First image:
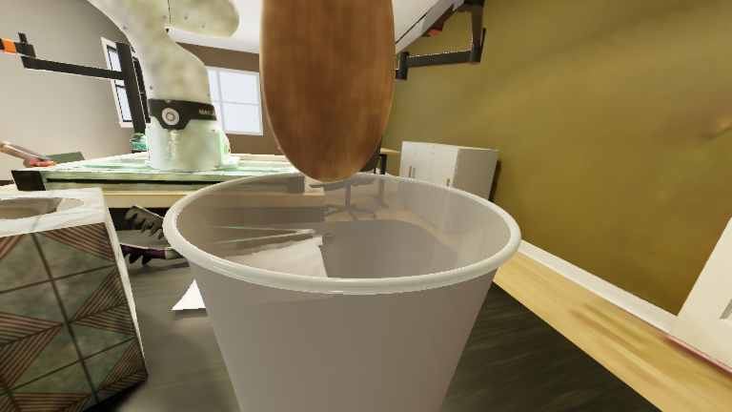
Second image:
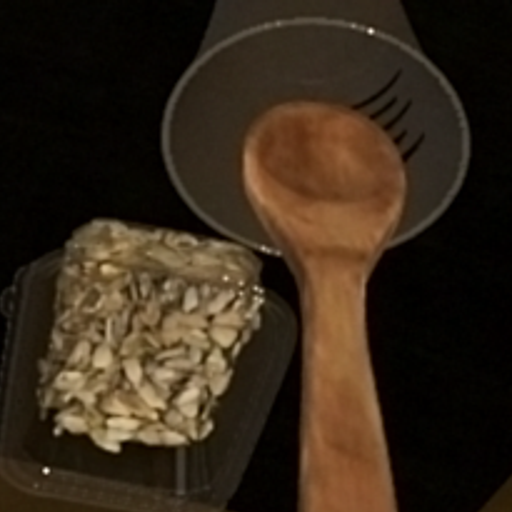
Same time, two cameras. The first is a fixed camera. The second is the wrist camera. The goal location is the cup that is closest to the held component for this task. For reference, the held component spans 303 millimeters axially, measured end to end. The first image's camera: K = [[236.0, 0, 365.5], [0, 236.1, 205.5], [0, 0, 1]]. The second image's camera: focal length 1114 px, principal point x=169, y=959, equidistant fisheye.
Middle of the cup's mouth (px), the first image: x=353, y=195
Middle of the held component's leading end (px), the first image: x=330, y=181
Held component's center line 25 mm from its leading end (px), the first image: x=329, y=112
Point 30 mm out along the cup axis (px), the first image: x=357, y=99
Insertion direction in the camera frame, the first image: [-0.06, 0.95, 0.30]
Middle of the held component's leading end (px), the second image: x=318, y=109
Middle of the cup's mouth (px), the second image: x=316, y=148
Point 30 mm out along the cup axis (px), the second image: x=318, y=194
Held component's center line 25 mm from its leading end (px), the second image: x=321, y=142
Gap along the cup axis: 1.7 mm
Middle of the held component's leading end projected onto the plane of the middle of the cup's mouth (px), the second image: x=318, y=107
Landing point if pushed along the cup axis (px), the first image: x=330, y=185

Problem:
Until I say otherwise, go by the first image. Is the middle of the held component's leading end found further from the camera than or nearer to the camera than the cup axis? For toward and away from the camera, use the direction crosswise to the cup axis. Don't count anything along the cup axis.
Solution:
Further

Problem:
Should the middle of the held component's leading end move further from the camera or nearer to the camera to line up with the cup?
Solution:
Nearer

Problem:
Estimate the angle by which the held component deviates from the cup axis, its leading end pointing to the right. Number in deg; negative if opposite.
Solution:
+1

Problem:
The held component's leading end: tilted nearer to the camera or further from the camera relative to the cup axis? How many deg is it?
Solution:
3° nearer

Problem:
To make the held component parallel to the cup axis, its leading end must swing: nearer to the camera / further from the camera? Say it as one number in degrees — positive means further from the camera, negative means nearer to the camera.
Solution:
+3

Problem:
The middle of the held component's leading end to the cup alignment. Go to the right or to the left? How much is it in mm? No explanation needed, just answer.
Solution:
8.4 mm right

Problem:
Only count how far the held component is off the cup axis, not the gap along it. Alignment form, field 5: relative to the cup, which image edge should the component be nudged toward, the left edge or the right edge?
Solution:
Right edge

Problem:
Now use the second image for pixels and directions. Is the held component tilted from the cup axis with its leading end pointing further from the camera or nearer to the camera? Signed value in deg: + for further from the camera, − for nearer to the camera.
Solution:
+4

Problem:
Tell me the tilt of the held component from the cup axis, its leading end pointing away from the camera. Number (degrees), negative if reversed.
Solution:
+4
